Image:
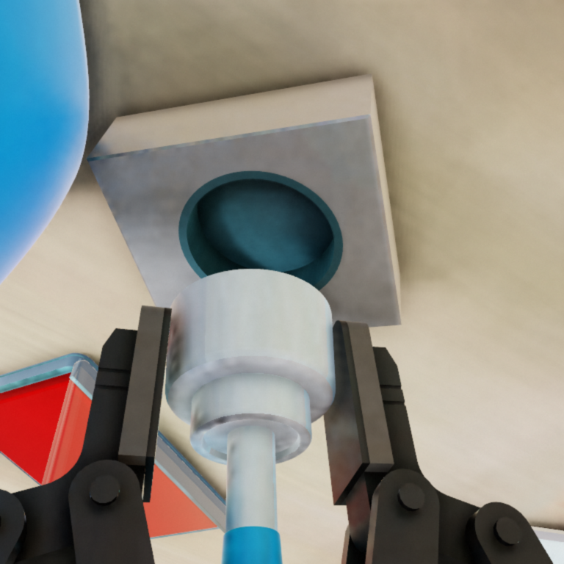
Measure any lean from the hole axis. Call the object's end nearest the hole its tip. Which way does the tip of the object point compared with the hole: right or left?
Left

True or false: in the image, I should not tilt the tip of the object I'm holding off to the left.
True

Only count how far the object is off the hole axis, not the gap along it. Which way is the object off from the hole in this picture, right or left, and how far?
Right, 2.4 mm

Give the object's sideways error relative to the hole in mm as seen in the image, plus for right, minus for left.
+2.4 mm

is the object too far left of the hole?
no

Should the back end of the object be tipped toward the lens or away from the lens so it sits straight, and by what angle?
Toward the lens, 8°

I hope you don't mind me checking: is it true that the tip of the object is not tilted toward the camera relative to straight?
No

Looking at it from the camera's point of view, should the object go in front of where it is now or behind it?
front

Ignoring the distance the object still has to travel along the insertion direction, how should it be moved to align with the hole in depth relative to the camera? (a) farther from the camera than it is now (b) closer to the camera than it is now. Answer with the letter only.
b

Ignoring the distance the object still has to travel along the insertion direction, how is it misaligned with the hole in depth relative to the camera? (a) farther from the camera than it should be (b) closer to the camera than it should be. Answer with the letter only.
a
